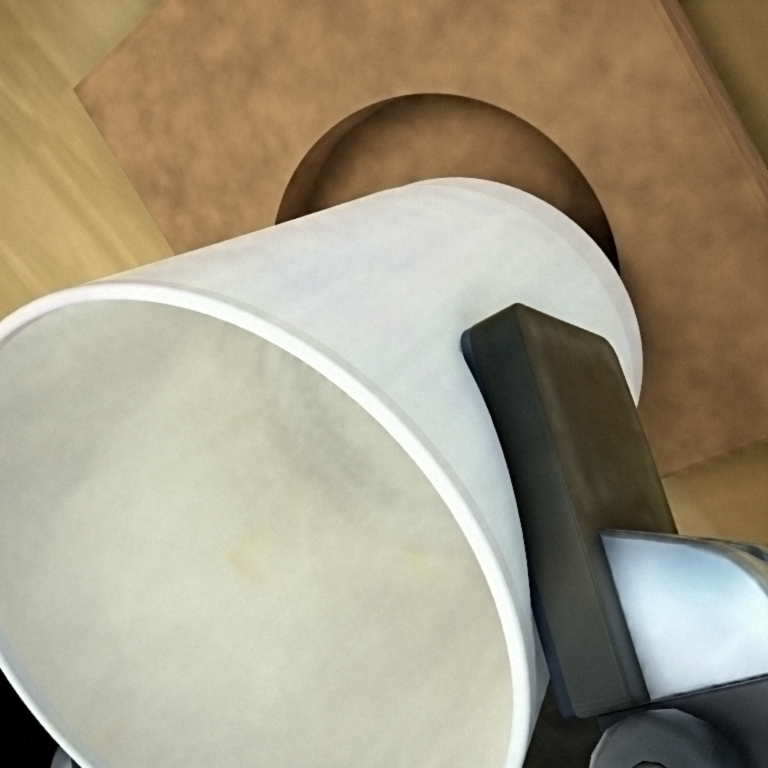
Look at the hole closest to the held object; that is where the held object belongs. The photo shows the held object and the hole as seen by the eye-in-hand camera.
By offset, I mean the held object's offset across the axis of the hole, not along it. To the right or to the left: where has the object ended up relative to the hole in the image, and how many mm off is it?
To the right, 8.0 mm

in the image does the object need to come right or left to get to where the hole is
left

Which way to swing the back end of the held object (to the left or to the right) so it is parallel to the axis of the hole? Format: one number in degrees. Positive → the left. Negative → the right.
-1

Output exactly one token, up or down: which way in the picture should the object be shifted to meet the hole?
up

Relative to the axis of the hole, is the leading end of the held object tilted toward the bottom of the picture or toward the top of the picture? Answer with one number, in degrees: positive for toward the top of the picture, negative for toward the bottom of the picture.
1

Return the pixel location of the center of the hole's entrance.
(432,287)

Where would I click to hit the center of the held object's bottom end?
(465,352)

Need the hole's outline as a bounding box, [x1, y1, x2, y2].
[272, 93, 621, 455]

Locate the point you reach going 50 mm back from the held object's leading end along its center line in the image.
(340,474)

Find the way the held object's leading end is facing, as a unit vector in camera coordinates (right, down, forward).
[0.42, -0.36, 0.83]

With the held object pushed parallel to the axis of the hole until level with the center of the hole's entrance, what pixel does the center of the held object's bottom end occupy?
(471,346)
